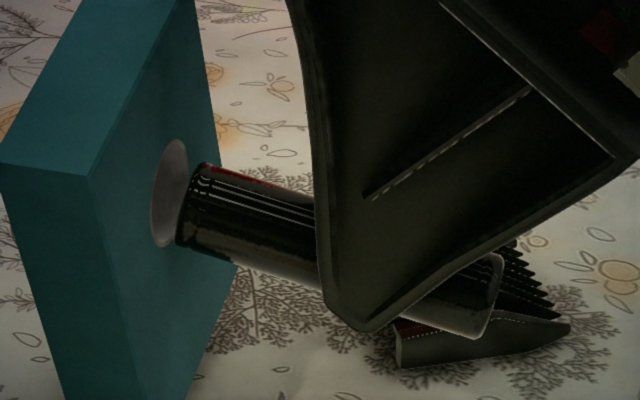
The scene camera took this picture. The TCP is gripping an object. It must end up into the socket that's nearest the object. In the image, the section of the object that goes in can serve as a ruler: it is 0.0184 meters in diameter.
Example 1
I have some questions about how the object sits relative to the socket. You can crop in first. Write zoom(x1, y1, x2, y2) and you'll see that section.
zoom(120, 40, 360, 280)
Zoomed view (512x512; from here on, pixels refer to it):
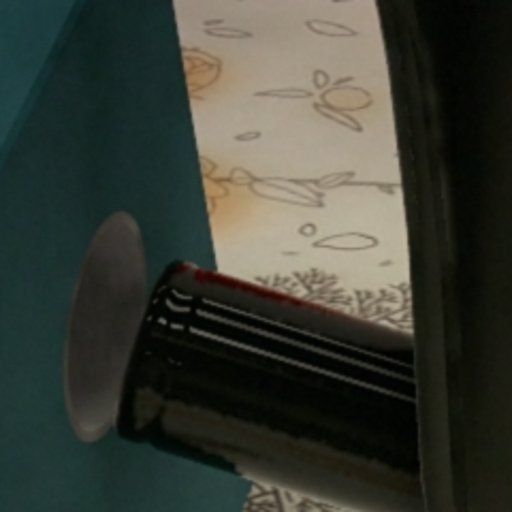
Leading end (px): (139, 345)
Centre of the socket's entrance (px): (106, 327)
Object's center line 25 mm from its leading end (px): (384, 423)
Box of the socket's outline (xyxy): [67, 222, 142, 430]
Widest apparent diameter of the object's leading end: 188 px
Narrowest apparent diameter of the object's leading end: 18 px
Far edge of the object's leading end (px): (149, 344)
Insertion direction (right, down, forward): [-0.96, -0.15, 0.23]
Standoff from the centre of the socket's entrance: 0.0032 m
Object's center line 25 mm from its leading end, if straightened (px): (385, 384)
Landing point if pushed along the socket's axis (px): (108, 341)

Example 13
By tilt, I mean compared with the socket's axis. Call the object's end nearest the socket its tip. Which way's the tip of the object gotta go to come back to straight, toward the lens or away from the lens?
Away

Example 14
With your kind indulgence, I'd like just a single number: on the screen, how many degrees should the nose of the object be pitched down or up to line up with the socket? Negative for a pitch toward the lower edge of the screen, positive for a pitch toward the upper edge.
-9°

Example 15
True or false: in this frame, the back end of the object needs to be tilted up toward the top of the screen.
True

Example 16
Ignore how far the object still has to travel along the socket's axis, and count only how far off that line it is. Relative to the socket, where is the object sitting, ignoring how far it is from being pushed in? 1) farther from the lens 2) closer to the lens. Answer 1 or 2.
1

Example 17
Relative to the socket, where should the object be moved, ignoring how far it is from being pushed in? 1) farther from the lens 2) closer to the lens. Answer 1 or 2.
2
